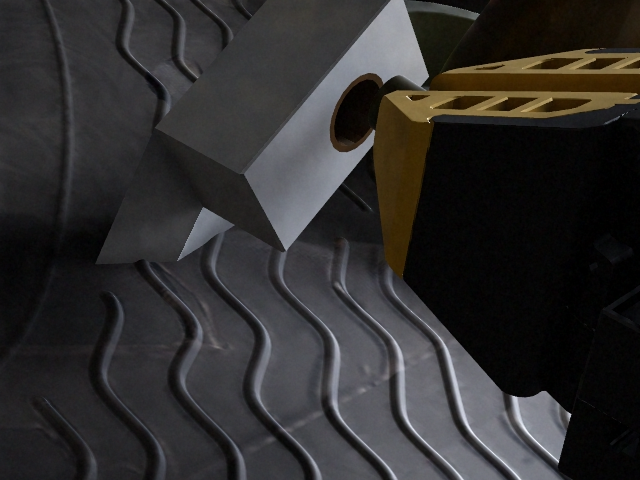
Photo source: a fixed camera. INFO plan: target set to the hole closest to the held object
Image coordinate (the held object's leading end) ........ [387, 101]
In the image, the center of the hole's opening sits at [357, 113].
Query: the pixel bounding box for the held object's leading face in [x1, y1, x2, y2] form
[367, 74, 406, 129]
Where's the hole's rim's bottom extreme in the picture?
[341, 145]
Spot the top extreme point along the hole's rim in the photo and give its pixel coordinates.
[373, 80]
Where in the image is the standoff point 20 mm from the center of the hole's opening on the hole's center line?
[426, 147]
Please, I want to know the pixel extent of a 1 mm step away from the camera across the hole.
2.3
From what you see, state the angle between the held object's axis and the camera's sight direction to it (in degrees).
62.5°
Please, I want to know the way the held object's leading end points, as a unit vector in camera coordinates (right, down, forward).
[-0.74, -0.49, 0.45]
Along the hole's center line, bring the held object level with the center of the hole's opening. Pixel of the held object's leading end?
[368, 93]
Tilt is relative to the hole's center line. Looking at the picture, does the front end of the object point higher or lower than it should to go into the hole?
higher
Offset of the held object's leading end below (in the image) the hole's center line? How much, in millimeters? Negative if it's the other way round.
-5.2
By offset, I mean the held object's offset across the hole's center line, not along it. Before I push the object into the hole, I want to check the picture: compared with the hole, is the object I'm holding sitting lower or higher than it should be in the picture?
higher
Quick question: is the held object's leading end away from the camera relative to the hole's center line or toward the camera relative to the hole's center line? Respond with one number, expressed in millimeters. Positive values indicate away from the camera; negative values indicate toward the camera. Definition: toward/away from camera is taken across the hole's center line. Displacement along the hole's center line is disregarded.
0.5
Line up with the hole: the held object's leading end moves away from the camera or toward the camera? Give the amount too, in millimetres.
toward, 0.5 mm
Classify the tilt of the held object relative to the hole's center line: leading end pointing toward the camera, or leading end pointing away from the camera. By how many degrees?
toward, 3.2°
